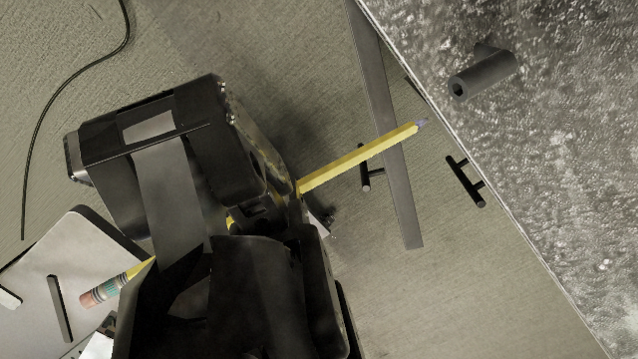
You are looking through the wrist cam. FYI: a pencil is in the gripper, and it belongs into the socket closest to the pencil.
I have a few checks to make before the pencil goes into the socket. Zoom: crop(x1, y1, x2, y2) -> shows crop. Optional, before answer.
crop(360, 20, 510, 170)
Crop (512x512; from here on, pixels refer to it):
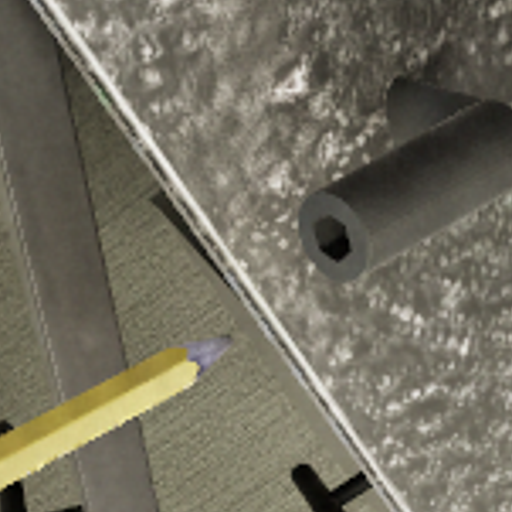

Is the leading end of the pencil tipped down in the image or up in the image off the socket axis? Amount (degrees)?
down, 1°

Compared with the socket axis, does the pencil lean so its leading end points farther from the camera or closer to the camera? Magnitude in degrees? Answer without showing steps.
farther, 6°

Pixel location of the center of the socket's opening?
[331, 237]

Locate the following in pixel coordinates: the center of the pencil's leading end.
[230, 339]

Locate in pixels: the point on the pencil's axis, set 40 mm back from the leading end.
[36, 444]

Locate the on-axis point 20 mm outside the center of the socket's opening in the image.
[237, 290]

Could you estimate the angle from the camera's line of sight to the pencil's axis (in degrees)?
54°

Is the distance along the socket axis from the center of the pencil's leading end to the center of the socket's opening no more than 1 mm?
no

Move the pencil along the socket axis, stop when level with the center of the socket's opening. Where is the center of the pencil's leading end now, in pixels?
[350, 271]

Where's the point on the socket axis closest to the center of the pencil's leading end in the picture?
[211, 305]

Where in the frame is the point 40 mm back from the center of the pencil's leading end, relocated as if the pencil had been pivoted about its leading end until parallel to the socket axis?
[30, 453]
